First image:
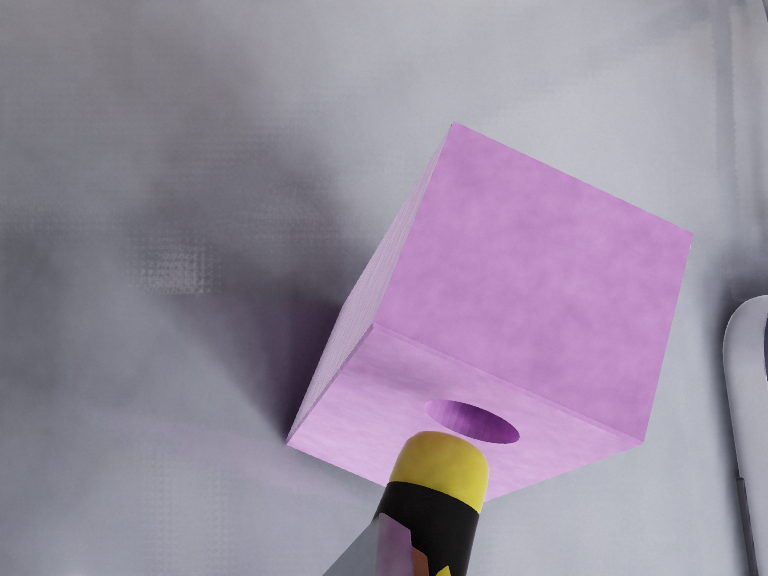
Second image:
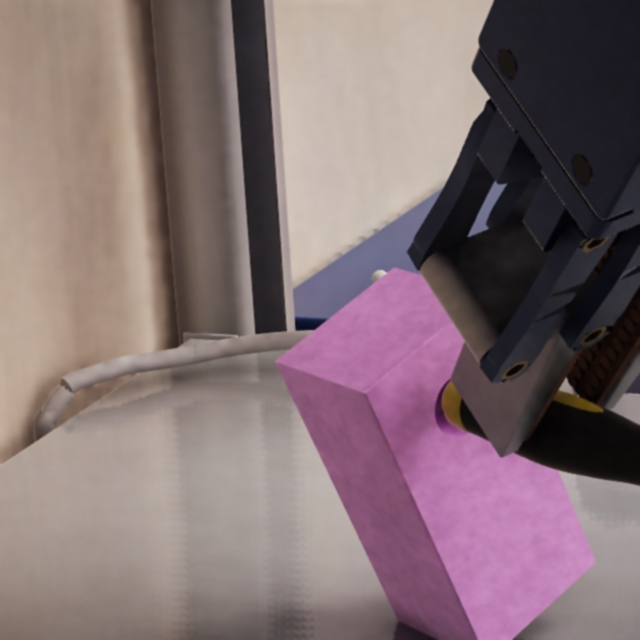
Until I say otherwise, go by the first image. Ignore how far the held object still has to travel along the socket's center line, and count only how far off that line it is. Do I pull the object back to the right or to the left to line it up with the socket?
right
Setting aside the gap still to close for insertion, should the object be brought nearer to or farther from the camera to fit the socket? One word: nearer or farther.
farther
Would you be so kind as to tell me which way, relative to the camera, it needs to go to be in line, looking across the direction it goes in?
Away from the camera
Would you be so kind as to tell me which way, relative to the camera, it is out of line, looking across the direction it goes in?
Toward the camera
